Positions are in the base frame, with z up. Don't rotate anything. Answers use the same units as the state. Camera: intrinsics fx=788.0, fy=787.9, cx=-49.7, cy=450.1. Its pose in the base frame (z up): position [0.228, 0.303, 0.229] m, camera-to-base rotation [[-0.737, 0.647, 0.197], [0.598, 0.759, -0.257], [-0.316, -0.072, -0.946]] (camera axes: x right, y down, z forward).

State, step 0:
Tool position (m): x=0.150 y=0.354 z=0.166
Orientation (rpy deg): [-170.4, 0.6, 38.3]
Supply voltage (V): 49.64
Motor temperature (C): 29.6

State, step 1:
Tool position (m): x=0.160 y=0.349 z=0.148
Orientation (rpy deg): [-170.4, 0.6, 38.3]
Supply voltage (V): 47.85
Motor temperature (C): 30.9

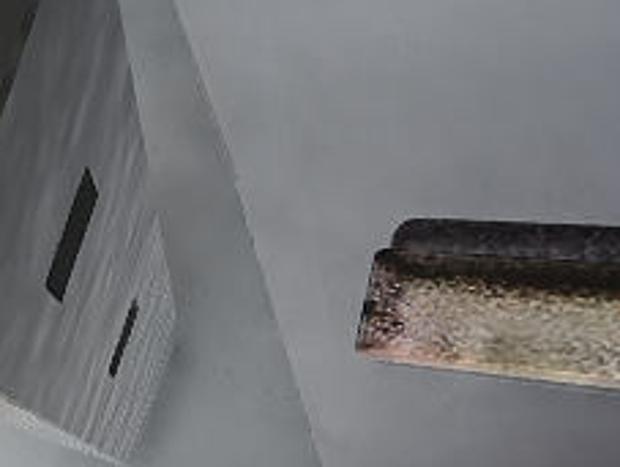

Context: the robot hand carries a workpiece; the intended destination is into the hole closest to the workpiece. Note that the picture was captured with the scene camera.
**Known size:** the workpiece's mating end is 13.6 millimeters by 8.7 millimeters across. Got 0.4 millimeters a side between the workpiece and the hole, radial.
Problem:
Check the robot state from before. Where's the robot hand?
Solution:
x=0.160 y=0.349 z=0.148
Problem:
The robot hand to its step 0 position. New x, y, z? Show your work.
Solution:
Now at x=0.160 y=0.349 z=0.148
Move by x=-0.010 y=0.005 z=0.018
x: 0.160 - 0.010 = 0.150
y: 0.349 + 0.005 = 0.354
z: 0.148 + 0.018 = 0.166
Answer: x=0.150 y=0.354 z=0.166
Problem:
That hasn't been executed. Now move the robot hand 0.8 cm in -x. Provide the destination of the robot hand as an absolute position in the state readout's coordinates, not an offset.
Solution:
x=0.152 y=0.349 z=0.148
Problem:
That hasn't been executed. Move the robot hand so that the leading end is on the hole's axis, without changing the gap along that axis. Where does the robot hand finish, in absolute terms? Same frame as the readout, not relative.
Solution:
x=0.161 y=0.349 z=0.146
